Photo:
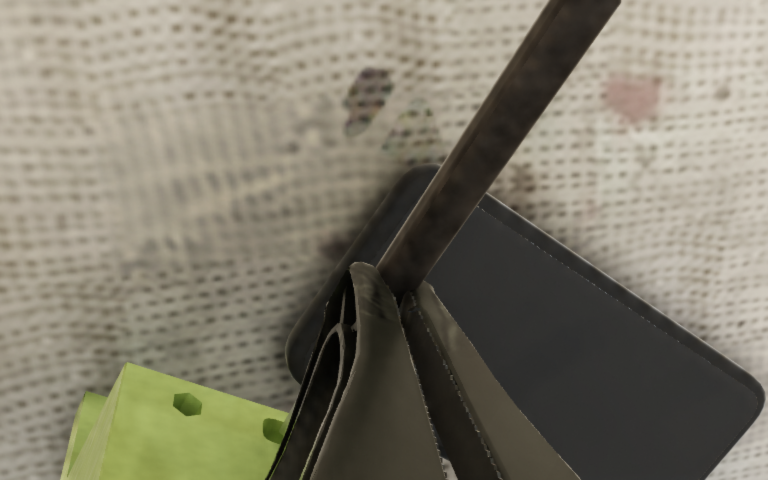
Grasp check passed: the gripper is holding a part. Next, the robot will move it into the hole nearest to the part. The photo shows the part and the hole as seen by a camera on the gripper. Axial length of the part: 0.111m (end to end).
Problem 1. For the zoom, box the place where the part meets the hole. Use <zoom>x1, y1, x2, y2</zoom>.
<zoom>250, 380, 350, 480</zoom>
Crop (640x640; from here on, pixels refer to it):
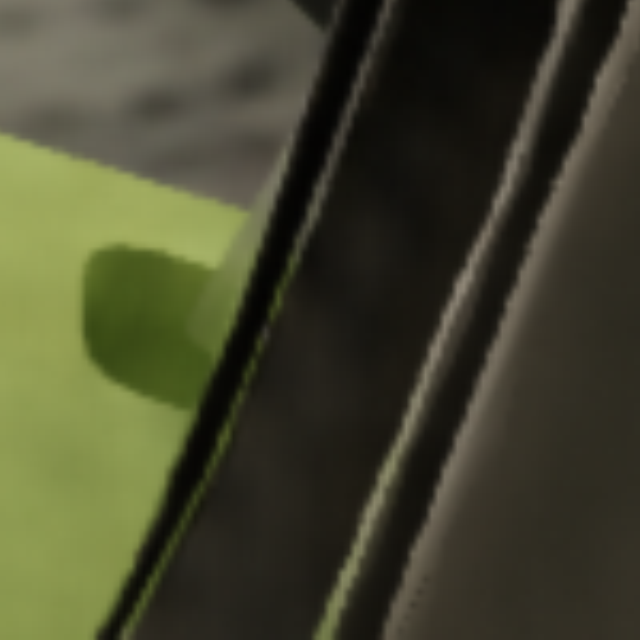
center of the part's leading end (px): (262, 342)
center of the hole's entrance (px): (195, 337)
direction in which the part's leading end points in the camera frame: [-0.43, 0.68, 0.60]
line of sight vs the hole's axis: 50°
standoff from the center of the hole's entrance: 3 mm
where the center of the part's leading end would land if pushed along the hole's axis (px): (220, 407)
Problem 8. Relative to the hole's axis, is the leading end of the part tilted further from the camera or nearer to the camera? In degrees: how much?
further, 12°
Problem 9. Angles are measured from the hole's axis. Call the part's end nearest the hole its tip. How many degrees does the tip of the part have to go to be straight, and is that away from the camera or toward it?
12°, toward the camera
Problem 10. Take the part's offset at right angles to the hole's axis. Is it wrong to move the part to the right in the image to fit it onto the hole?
Yes
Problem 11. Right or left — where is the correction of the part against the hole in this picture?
Left
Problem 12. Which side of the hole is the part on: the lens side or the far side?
the lens side
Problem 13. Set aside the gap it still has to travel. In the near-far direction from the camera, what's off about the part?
It's too near the camera.
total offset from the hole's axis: 3 mm
